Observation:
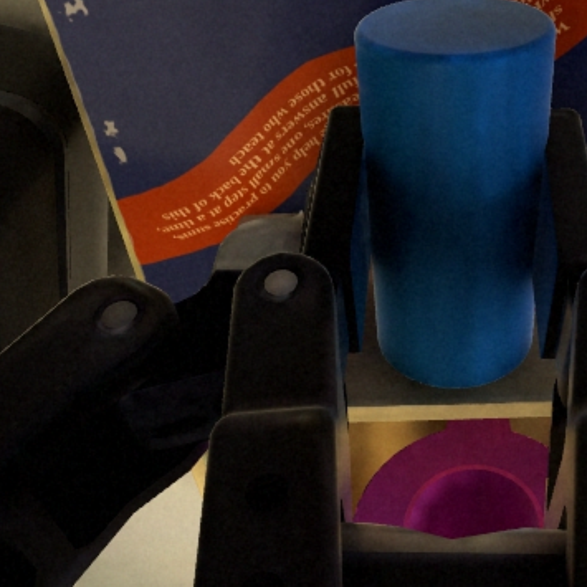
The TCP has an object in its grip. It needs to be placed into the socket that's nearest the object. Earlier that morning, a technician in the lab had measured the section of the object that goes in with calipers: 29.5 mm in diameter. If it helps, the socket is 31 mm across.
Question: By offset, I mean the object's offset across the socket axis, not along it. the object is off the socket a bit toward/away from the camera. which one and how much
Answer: away, 2 mm
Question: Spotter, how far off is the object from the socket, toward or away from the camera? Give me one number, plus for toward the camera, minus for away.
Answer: -2 mm
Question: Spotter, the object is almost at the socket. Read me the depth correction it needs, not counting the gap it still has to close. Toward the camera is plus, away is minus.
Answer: +2 mm
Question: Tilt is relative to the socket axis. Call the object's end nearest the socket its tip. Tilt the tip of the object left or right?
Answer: Right
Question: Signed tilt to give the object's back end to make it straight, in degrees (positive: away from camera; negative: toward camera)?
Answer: -3.5°
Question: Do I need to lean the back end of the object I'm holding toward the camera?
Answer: Yes.
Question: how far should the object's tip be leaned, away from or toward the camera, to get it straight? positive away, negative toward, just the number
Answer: +3.5°
